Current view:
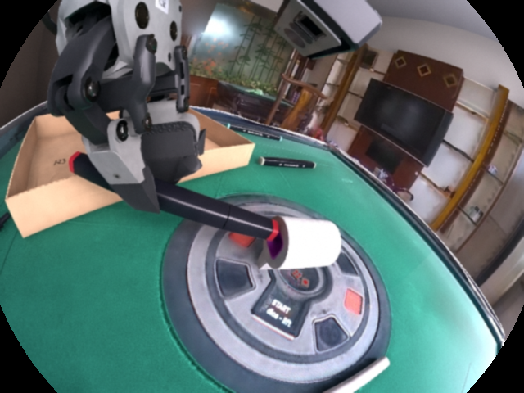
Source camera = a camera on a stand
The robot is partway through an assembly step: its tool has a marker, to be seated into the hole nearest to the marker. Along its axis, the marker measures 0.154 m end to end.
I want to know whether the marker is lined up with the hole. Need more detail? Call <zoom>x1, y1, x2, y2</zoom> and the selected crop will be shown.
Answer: <zoom>200, 180, 320, 300</zoom>
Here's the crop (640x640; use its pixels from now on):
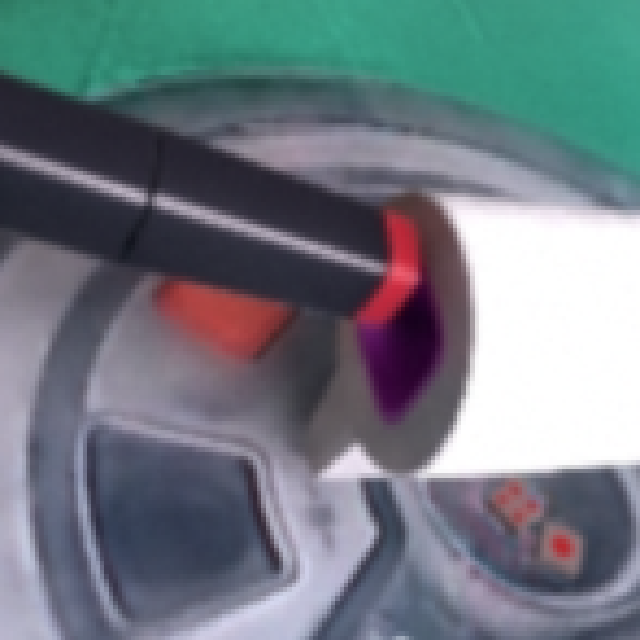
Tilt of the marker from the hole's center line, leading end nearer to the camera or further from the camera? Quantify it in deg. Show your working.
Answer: If it were straight, the marker would be seen about 62° from end-on
It's seen about 64° from end-on
Its rear end leans 64 - 62 = 2° further from the camera, so its leading end points nearer to the camera
So: nearer, 2 degrees
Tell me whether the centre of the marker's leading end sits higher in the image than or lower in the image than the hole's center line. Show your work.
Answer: Leading end at [399, 273], hole at [397, 333]
Gap along the axis ≈ 1.2 mm
Pushed straight in, it lands at [406, 274]
Its miss has a component of 59.3 px toward the top of the picture
Scale that way ≈ 7.42 px/mm
Offset = 59.3 / 7.42 = 8.0 mm
So: higher
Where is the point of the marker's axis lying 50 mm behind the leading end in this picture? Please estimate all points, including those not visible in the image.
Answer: [35, 162]
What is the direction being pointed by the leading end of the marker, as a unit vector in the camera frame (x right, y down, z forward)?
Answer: [0.89, 0.32, 0.33]
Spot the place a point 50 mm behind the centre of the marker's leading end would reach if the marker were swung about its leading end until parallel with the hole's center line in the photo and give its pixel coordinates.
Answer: [22, 240]
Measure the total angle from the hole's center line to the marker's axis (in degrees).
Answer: 11 degrees
